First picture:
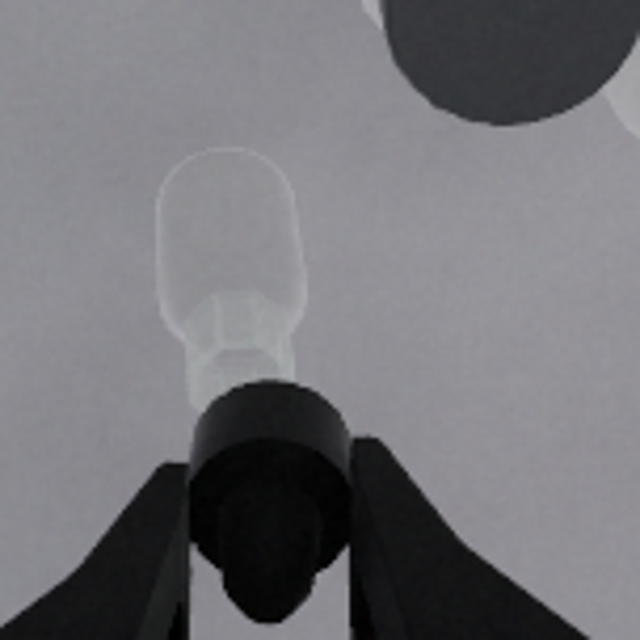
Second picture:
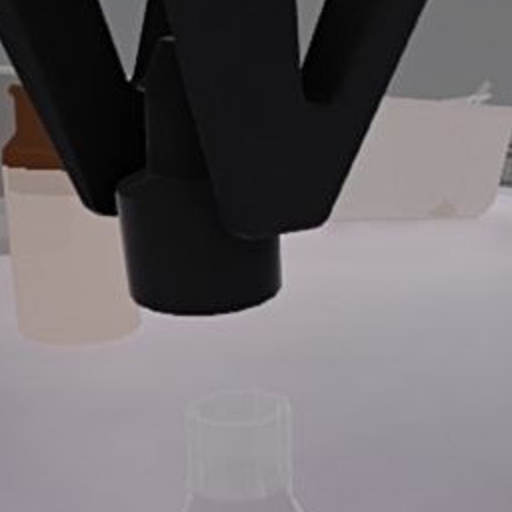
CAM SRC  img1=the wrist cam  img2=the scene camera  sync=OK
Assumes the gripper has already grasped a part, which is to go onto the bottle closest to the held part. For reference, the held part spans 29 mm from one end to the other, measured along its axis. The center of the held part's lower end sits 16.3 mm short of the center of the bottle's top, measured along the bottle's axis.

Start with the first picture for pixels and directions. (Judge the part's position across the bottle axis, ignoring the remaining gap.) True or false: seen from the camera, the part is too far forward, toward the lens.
True

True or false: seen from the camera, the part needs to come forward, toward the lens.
False

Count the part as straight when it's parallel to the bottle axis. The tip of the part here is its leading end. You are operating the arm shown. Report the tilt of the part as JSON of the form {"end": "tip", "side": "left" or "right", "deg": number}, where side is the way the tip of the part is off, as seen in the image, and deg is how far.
{"end": "tip", "side": "right", "deg": 3}

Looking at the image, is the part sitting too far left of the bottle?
No

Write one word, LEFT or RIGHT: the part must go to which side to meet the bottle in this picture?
LEFT

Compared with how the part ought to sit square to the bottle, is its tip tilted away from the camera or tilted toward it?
Away from the camera
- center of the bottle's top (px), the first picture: x=242, y=383
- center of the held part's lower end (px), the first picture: x=271, y=450
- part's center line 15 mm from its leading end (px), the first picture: x=271, y=522
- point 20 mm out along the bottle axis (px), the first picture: x=251, y=489
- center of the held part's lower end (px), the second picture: x=207, y=286
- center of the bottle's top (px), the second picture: x=238, y=406
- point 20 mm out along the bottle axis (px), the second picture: x=236, y=258
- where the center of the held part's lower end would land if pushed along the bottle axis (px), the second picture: x=211, y=407
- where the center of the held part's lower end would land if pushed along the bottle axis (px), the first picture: x=262, y=366

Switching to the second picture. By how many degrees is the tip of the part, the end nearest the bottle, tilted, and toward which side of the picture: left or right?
4° to the right

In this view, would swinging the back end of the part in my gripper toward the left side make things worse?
Yes
